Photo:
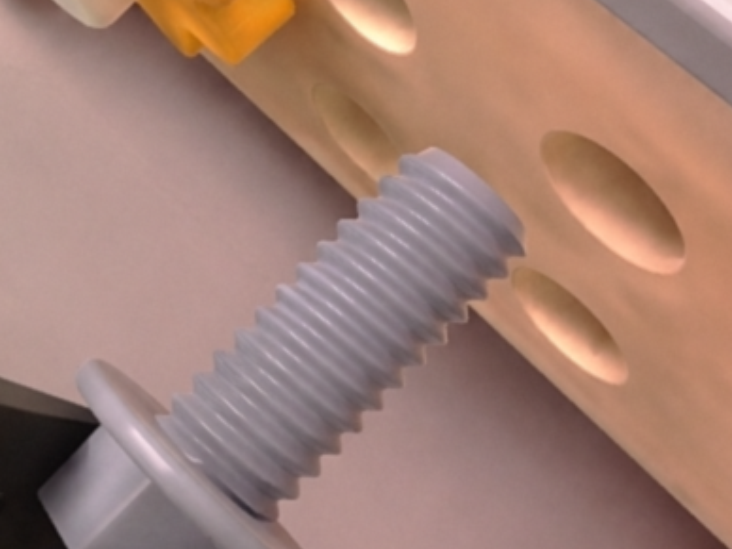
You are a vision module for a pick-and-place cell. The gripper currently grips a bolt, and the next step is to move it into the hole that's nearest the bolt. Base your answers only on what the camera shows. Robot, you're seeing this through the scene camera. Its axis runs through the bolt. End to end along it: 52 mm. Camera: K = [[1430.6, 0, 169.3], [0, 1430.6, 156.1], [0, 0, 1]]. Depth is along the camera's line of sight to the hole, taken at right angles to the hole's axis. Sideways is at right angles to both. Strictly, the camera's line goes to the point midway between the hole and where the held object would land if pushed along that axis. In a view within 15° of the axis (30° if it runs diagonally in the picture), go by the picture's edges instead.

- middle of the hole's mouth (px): (610, 201)
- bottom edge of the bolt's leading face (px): (535, 242)
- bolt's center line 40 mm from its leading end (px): (202, 483)
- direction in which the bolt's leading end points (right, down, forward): [0.70, -0.72, 0.04]
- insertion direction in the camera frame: [0.76, -0.62, 0.21]
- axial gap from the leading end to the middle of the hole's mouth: 6.9 mm
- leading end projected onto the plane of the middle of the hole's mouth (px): (529, 150)

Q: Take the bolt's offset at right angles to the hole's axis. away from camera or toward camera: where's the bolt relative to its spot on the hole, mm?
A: away from camera, 5.5 mm

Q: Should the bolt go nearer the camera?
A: Yes

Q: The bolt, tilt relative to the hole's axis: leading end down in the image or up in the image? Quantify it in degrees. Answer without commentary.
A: up, 4.5°

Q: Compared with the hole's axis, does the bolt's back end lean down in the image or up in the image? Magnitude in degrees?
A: down, 4.5°

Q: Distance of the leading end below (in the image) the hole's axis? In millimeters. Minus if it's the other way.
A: -8.9

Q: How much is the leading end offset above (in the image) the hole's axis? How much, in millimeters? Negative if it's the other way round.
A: +8.9

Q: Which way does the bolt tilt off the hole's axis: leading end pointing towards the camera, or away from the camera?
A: towards
